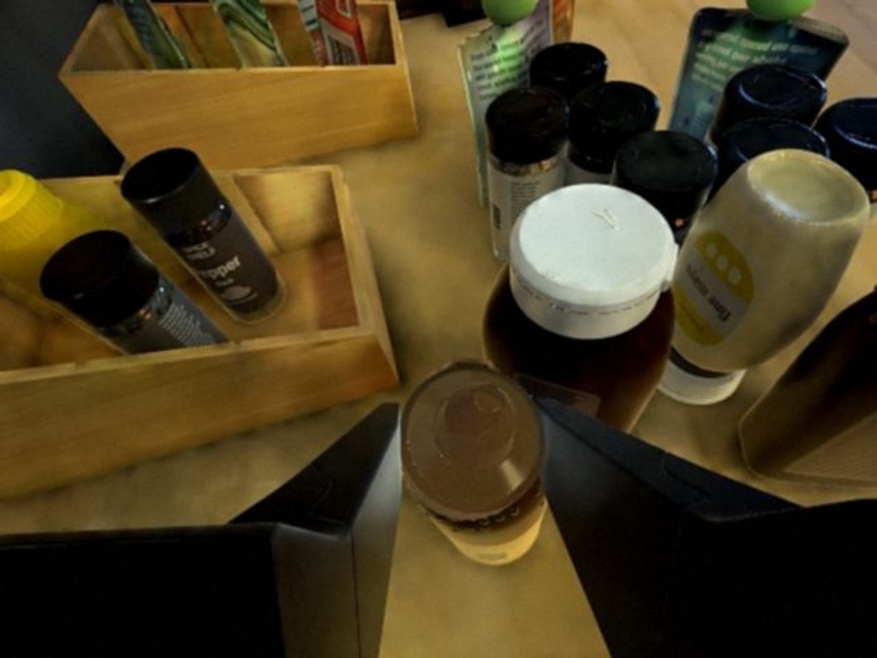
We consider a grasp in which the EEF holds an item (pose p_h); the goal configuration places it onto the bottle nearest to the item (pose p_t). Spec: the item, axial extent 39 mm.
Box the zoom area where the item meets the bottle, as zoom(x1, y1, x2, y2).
zoom(240, 230, 650, 640)
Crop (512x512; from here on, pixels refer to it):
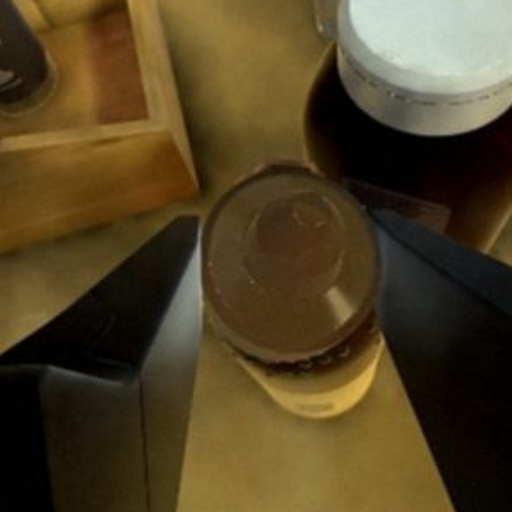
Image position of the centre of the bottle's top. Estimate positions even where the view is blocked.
[282, 208]
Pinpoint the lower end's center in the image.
[281, 274]
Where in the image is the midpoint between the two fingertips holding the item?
[270, 241]
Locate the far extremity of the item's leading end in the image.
[264, 197]
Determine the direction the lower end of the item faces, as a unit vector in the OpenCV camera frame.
[-0.05, 0.44, 0.90]
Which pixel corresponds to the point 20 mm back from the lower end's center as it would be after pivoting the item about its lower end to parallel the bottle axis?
[269, 234]
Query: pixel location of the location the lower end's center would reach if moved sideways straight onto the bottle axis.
[279, 193]
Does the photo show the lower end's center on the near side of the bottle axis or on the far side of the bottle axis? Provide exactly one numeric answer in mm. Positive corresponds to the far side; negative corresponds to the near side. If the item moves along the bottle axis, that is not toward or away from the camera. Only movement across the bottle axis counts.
-16.2
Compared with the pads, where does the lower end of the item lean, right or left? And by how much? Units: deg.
0 deg
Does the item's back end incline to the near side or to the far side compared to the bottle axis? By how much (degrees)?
8 deg to the near side
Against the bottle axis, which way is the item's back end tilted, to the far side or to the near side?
Near side
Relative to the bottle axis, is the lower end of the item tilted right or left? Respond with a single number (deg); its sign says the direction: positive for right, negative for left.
-9
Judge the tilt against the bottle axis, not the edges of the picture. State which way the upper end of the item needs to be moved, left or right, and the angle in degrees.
Left, 9 degrees
